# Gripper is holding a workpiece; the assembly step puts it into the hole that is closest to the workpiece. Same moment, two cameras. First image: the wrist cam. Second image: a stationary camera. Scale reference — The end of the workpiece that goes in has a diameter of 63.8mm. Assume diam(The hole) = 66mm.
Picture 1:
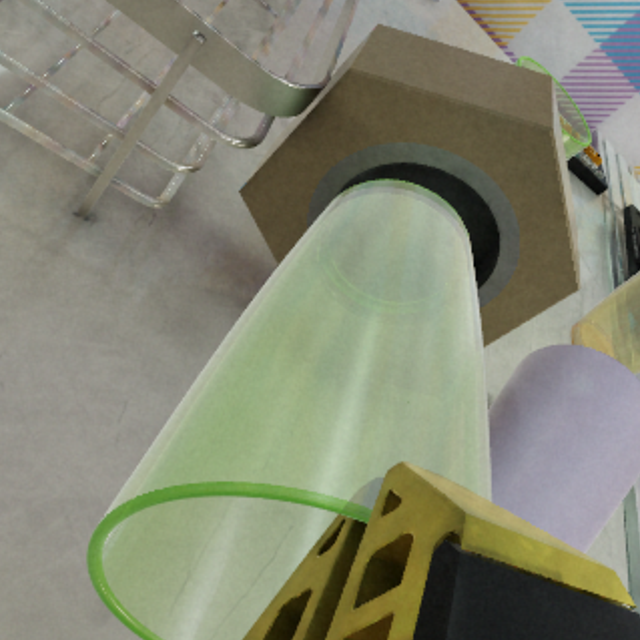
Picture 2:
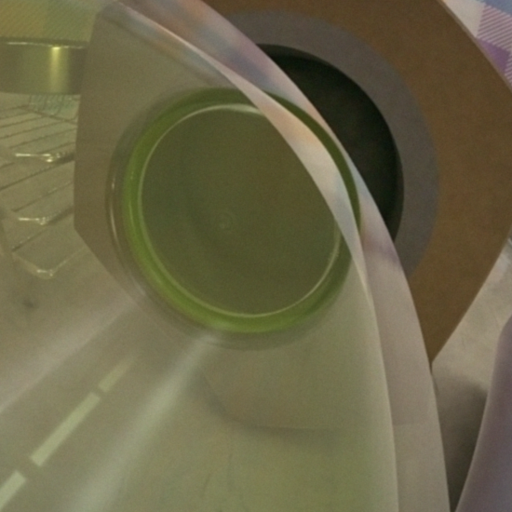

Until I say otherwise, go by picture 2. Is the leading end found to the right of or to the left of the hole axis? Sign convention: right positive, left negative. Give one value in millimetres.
-4.9
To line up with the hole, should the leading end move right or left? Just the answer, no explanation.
right
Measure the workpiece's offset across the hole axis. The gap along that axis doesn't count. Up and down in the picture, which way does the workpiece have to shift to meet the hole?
Up
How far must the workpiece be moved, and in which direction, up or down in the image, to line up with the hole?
5.1 mm up
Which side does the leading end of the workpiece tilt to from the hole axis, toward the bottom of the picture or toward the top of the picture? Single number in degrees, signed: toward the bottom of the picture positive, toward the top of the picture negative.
+4
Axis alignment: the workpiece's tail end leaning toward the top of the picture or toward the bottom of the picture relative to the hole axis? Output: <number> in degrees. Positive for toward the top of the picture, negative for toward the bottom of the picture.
+4
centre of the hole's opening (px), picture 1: [412, 241]
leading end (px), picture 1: [394, 248]
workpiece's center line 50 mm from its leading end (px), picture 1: [370, 333]
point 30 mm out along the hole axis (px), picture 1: [398, 292]
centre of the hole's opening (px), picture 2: [252, 194]
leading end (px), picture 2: [230, 217]
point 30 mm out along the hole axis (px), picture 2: [183, 252]
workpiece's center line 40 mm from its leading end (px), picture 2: [112, 302]
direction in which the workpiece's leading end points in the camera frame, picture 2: [0.21, -0.23, 0.95]
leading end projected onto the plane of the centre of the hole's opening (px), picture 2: [233, 214]
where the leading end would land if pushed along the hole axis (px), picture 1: [395, 245]
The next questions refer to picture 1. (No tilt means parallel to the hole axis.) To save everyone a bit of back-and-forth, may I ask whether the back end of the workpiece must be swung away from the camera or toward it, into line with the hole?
Away
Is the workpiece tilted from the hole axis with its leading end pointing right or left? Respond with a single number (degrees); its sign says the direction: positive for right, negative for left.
-1
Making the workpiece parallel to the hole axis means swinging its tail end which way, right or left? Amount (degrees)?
left, 1°
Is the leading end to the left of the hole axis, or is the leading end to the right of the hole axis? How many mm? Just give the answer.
left, 5.8 mm
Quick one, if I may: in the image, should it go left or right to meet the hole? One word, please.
right
